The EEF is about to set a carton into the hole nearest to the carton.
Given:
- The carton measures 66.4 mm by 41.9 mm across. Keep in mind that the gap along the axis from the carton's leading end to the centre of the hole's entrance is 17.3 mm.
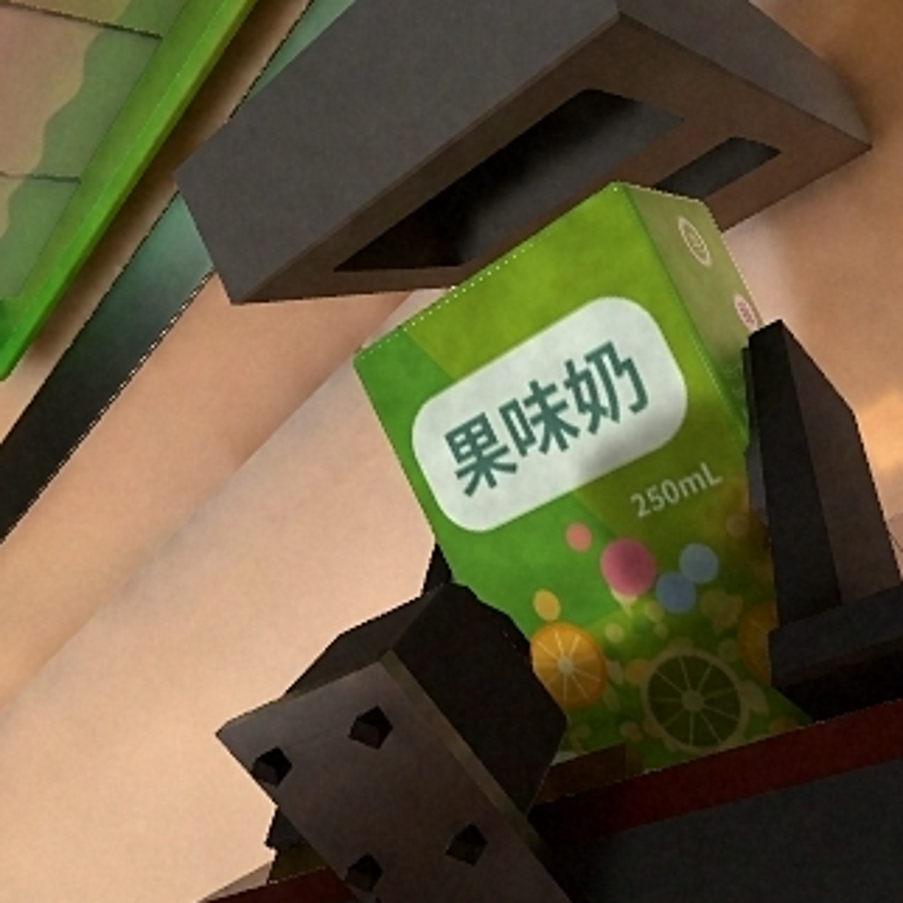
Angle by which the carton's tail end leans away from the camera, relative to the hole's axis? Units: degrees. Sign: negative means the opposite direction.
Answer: -2
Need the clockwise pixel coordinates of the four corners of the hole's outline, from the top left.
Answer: (327, 273), (589, 84), (690, 118), (461, 266)
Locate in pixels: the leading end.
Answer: (529, 275)
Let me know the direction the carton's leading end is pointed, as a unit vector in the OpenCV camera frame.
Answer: [-0.44, -0.90, 0.03]
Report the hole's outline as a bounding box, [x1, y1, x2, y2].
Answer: [327, 84, 690, 273]
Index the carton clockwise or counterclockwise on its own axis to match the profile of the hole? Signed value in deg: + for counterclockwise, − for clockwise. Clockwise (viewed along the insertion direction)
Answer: 3
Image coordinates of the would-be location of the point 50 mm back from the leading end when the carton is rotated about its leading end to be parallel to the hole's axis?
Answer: (635, 507)
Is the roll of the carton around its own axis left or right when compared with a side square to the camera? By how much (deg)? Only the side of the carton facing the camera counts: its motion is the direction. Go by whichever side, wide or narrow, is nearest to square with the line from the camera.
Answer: left, 28°
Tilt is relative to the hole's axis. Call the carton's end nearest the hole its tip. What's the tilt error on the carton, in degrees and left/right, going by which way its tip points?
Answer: 2° left
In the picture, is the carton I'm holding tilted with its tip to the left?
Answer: Yes
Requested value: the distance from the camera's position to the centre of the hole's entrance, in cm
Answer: 17.6 cm
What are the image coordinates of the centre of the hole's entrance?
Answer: (512, 194)
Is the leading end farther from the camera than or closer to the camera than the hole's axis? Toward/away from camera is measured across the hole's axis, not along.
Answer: closer
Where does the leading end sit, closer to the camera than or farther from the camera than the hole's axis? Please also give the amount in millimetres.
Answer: closer, 4.5 mm
